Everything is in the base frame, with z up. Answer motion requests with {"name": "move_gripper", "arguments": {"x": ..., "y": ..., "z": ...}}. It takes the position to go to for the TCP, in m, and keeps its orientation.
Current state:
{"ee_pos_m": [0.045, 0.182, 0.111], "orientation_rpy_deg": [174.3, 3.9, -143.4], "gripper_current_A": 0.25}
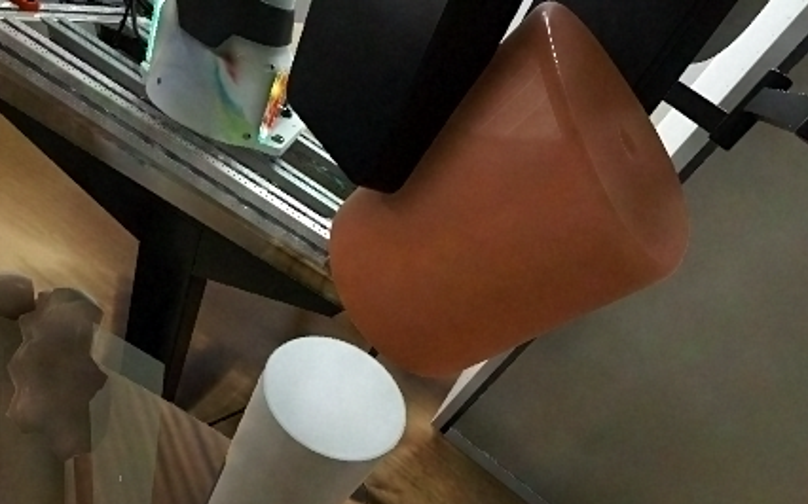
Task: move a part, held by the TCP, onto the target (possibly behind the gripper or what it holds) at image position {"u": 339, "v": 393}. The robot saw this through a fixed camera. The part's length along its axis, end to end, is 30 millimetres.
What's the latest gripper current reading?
0.25 A
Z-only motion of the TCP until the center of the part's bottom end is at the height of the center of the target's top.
{"name": "move_gripper", "arguments": {"x": 0.045, "y": 0.182, "z": 0.084}}
